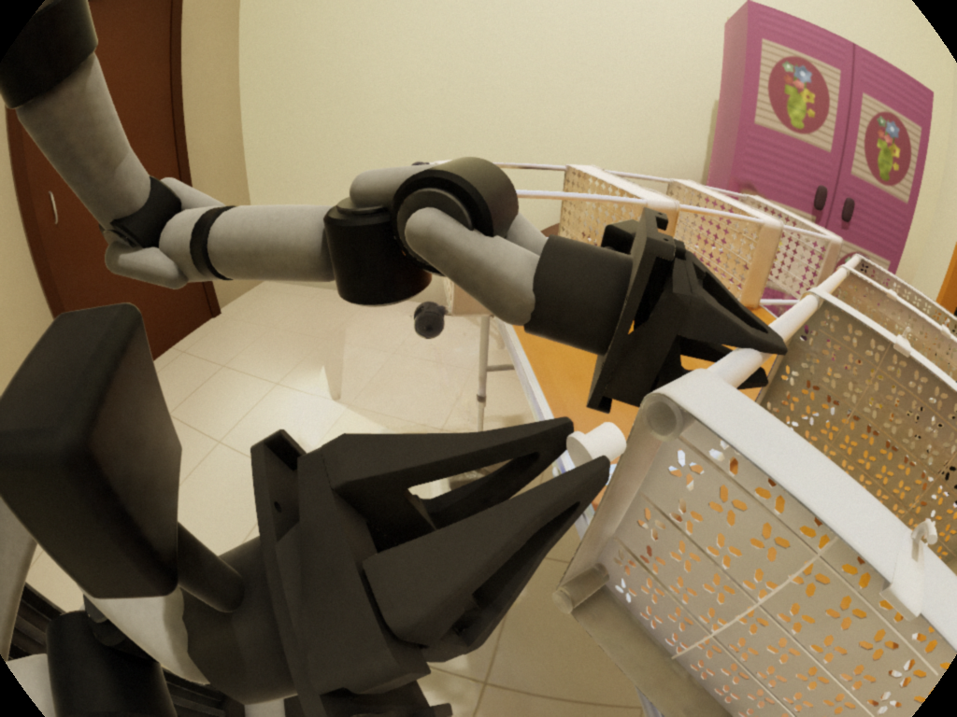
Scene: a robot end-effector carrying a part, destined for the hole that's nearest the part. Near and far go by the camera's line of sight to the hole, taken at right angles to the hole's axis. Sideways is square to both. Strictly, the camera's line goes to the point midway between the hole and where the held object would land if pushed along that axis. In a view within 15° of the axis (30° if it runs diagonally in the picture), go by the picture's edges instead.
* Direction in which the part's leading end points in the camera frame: [0.87, -0.42, 0.25]

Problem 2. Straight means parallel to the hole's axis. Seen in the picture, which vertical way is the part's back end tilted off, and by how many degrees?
Down, 2°

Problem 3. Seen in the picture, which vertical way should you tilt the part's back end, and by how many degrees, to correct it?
Up, 2°
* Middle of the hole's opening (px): [661, 418]

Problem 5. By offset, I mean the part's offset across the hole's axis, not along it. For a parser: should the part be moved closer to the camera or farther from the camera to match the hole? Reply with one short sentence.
It should be moved closer to the camera.

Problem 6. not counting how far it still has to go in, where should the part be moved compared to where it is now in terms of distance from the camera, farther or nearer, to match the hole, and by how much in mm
nearer, 8.4 mm
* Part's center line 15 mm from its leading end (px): [582, 458]
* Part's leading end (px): [615, 436]

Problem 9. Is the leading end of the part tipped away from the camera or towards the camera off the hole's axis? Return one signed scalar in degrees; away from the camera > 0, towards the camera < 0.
-14

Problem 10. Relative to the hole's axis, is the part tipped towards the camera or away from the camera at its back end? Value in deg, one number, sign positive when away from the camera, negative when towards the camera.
14
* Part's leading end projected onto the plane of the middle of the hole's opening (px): [642, 419]
